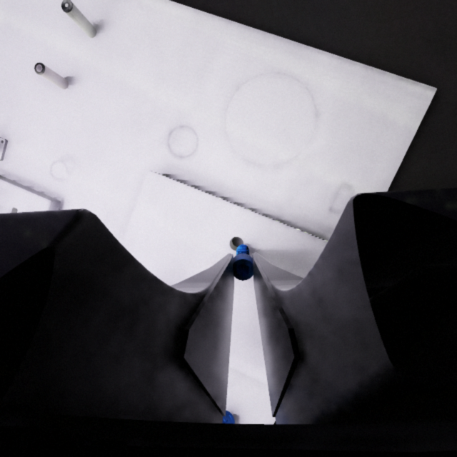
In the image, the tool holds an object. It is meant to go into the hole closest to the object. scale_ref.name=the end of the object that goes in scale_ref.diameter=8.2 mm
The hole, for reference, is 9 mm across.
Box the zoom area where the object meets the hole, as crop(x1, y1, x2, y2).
crop(200, 200, 300, 300)
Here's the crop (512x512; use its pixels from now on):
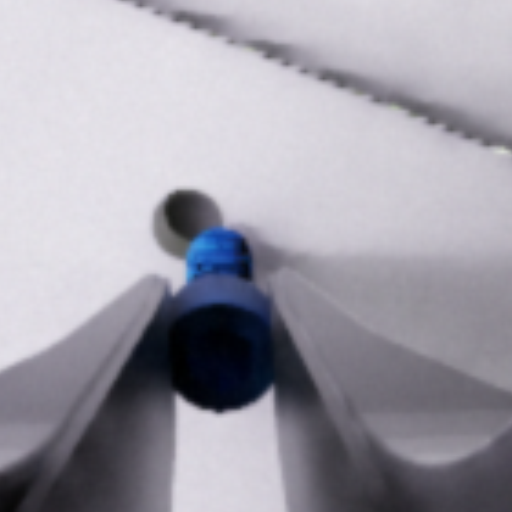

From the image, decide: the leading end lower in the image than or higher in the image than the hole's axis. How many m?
lower, 0.004 m

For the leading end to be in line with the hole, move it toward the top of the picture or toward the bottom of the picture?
up

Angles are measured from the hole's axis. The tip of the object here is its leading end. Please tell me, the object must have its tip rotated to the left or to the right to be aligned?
To the right.

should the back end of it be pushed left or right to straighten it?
left

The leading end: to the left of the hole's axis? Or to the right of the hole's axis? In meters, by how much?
right, 0.004 m

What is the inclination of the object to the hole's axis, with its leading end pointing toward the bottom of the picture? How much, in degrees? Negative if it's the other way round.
-11.6

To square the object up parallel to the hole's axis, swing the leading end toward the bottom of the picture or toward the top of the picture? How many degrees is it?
down, 11.6°
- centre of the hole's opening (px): (188, 224)
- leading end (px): (219, 255)
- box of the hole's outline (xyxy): [153, 190, 222, 259]
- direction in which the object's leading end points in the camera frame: [0.06, -0.29, 0.96]
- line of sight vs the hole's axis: 10.3°

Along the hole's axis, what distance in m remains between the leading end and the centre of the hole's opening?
Unclear from nearly end-on: roughly 0.000 to 0.008 m. A side view would help.
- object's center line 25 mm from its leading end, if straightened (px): (205, 299)
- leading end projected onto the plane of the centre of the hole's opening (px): (220, 253)
